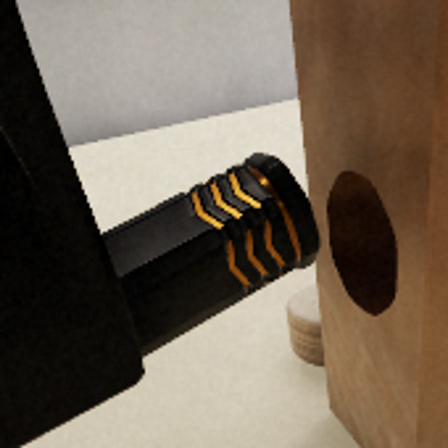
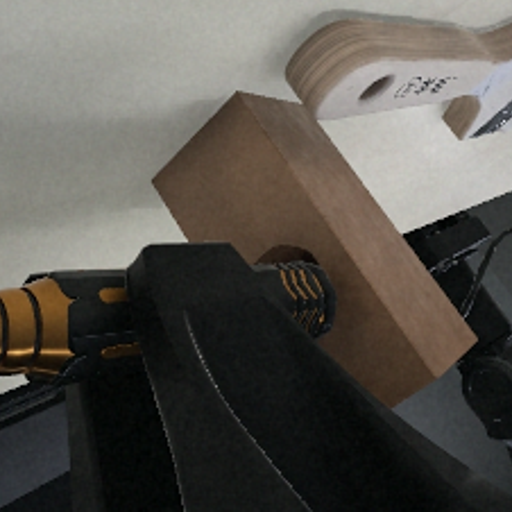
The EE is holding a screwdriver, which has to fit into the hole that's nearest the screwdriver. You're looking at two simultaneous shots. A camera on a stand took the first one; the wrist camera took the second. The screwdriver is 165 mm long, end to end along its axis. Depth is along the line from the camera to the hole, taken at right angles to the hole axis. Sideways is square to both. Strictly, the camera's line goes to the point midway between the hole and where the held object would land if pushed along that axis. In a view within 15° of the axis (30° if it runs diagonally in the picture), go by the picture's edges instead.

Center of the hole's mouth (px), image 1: (358, 246)
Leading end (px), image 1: (289, 208)
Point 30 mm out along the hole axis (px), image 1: (184, 296)
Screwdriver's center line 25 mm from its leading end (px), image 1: (156, 281)
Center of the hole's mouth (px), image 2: (288, 291)
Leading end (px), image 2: (306, 302)
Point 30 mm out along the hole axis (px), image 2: (219, 313)
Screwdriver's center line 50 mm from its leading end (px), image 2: (125, 320)
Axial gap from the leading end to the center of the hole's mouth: 9 mm
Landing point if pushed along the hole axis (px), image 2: (323, 296)
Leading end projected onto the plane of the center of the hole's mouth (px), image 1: (335, 196)

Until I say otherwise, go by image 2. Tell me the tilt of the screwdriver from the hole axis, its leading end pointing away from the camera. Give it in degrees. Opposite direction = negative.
-10

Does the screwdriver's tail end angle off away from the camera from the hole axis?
Yes

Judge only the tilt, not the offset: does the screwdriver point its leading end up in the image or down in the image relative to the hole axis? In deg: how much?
Down, 9 degrees

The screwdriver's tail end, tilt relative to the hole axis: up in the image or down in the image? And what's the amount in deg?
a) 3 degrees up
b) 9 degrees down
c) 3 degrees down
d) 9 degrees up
d

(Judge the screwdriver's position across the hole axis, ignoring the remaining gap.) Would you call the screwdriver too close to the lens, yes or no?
Yes

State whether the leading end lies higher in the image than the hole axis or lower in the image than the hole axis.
Lower

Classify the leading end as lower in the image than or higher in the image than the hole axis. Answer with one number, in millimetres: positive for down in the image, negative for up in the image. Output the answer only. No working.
+4
